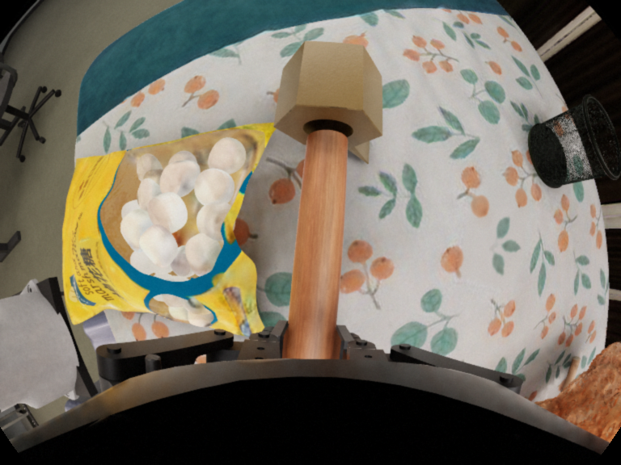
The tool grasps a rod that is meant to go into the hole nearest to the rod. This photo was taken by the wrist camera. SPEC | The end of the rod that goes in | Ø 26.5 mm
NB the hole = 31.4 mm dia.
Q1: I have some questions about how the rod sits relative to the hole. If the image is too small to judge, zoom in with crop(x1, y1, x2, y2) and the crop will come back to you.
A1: crop(210, 70, 390, 250)
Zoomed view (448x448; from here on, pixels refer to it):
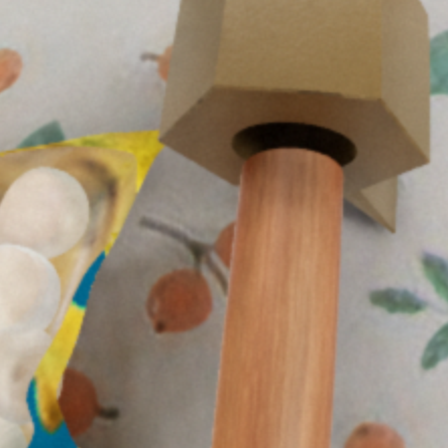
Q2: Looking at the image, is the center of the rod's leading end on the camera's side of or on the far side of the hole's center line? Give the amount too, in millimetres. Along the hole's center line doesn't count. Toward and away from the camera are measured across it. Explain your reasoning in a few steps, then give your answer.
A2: Leading end at [293, 172], hole at [294, 149]
Gap along the axis ≈ 4.3 mm
Pushed straight in, it lands at [294, 157]
Its miss has a component of 8.4 px away from the camera
Scale that way ≈ 1.55 px/mm
Offset = 8.4 / 1.55 = 5.4 mm
So: Far side, 5.4 mm
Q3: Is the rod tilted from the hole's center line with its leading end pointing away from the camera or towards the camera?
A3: Away
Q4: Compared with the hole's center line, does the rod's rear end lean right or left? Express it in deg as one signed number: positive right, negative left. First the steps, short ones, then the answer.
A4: Leading end at [293, 172]
50 mm back along its center line: [279, 361]
If it were straight, that would be at [277, 364]
The difference has a component of 1.6 px right
At about 4.2 px/mm, that's 1.6 / 4.2 = 0.4 mm
Its rear end leans asin(0.4 / 50) = 0° that way
So: 0
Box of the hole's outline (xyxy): [231, 122, 357, 173]
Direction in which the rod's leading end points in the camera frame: [0.08, -0.99, 0.13]
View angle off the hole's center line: 66°
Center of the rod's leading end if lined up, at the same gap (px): [292, 164]
